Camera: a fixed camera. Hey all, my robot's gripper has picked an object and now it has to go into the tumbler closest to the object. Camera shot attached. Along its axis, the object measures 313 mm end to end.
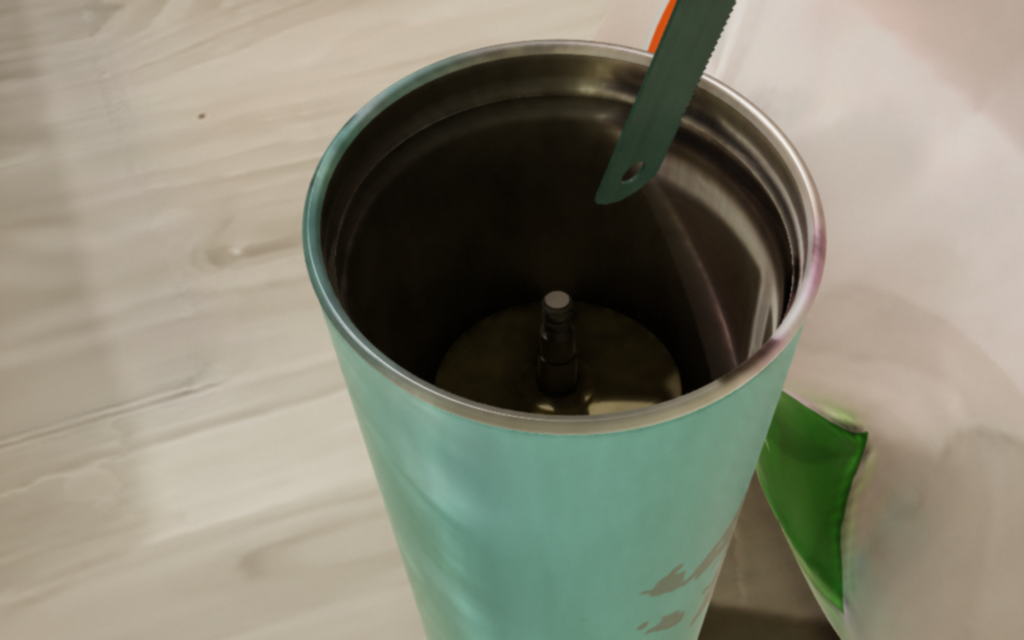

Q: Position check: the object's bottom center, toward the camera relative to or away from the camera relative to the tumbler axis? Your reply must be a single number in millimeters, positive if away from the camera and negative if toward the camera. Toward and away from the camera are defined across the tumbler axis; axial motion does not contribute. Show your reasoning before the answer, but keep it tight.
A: Bottom at (616,200), tumbler at (563,209)
Gap along the axis ≈ 4.9 mm
Pushed straight in, it lands at (614,219)
Its miss has a component of 6.6 px toward the camera
Scale that way ≈ 4.17 px/mm
Offset = 6.6 / 4.17 = 1.6 mm
Answer: -1.6
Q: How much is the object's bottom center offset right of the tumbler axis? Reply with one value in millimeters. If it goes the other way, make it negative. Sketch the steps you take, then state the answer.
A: Bottom at (616,200), tumbler at (563,209)
Gap along the axis ≈ 4.9 mm
Pushed straight in, it lands at (614,219)
Its miss has a component of 51.5 px right
Scale that way ≈ 5.65 px/mm
Offset = 51.5 / 5.65 = 9.1 mm
Answer: 9.1
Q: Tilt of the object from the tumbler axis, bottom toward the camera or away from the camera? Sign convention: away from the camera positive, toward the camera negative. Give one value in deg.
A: 3
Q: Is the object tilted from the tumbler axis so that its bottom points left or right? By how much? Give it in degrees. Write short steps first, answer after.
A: Bottom at (616,200)
30 mm back along its center line: (668,81)
If it were straight, that would be at (628,69)
The difference has a component of 40.8 px right
At about 6.41 px/mm, that's 40.8 / 6.41 = 6.4 mm
Its upper end leans asin(6.4 / 30) = 12° that way, so its bottom points left
Answer: 12 degrees left
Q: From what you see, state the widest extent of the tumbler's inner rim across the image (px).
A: 496
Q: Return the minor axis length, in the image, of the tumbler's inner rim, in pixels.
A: 367
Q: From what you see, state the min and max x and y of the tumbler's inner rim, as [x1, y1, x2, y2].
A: [317, 45, 811, 414]
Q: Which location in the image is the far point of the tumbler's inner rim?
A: (577,45)
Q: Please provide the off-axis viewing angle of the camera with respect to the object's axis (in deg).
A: 42
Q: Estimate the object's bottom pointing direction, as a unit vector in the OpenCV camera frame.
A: [-0.21, 0.55, 0.81]
